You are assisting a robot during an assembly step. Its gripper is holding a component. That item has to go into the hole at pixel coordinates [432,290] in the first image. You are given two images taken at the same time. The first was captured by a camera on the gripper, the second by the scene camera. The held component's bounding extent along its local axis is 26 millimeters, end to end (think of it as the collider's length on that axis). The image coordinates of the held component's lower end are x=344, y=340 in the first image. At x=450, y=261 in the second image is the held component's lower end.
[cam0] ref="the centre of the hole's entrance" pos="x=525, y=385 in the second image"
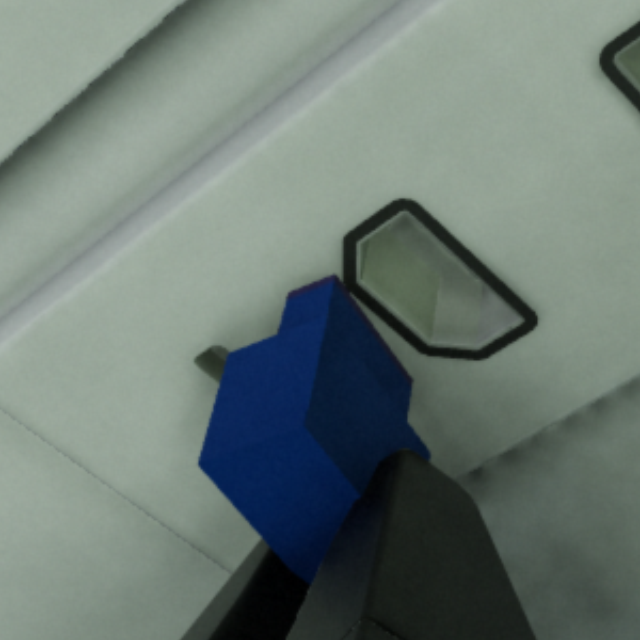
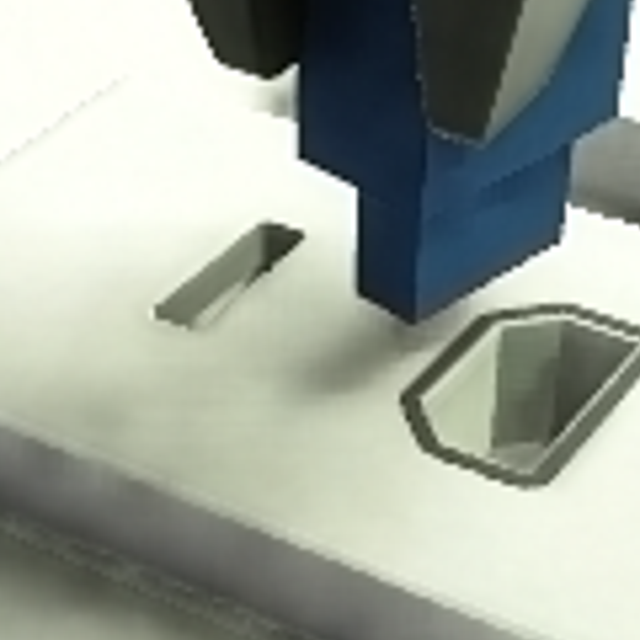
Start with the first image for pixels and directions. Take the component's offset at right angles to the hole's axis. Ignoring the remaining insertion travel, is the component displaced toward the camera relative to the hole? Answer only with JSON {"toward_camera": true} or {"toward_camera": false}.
{"toward_camera": false}
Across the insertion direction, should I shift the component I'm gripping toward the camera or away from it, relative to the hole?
I should shift it toward the camera.
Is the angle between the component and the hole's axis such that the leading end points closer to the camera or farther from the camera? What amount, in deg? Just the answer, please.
1° farther
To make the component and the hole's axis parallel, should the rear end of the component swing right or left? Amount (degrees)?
0°
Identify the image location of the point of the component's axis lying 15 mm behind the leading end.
x=325, y=436
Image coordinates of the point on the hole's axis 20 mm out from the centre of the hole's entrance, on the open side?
x=415, y=417
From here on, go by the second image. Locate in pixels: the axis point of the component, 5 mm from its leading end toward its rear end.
x=454, y=202
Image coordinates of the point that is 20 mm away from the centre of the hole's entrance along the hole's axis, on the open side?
x=548, y=137
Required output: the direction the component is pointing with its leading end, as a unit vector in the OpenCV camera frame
[0.00, 0.72, 0.70]
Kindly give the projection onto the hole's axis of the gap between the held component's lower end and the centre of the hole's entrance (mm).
5.5
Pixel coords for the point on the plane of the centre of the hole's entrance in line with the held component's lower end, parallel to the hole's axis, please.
x=447, y=323
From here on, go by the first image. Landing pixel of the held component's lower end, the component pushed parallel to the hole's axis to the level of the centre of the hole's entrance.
x=350, y=307
